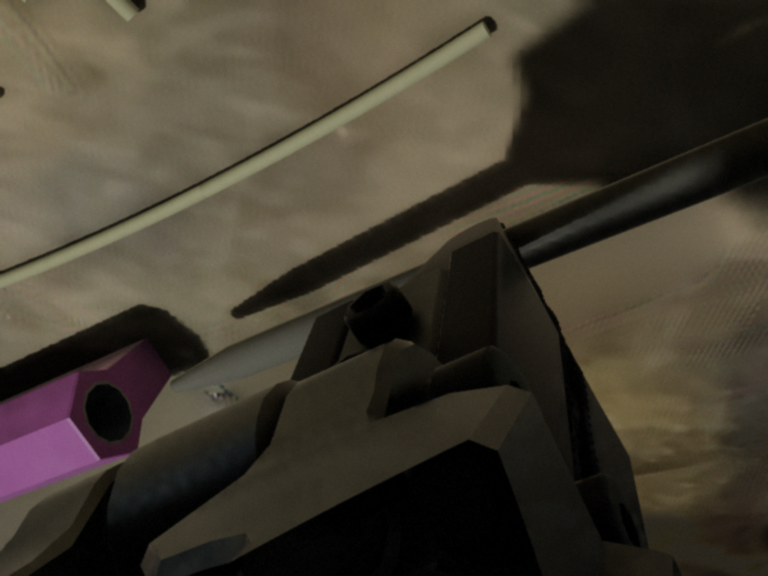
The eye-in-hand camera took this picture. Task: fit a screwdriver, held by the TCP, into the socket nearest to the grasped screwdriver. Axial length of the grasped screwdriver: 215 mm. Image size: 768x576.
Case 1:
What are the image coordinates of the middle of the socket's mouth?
(109, 412)
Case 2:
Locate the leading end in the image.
(175, 386)
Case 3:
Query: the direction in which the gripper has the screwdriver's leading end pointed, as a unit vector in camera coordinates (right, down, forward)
[-0.80, 0.33, 0.49]
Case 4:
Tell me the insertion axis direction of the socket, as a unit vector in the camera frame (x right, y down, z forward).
[-0.86, 0.35, 0.36]
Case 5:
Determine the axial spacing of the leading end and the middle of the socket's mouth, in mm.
12.7 mm
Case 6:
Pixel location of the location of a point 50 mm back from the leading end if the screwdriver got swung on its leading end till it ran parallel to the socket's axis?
(434, 282)
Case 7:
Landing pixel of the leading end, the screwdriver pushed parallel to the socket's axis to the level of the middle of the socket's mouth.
(120, 408)
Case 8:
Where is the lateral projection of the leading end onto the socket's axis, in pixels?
(164, 390)
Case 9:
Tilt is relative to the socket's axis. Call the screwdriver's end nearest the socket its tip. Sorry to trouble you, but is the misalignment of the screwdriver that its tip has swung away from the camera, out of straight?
Yes
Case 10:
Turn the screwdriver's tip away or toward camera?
toward
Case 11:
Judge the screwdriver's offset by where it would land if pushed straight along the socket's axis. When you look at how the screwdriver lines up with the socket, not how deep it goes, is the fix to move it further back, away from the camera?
No
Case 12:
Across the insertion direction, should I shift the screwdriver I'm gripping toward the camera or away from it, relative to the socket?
I should shift it toward the camera.
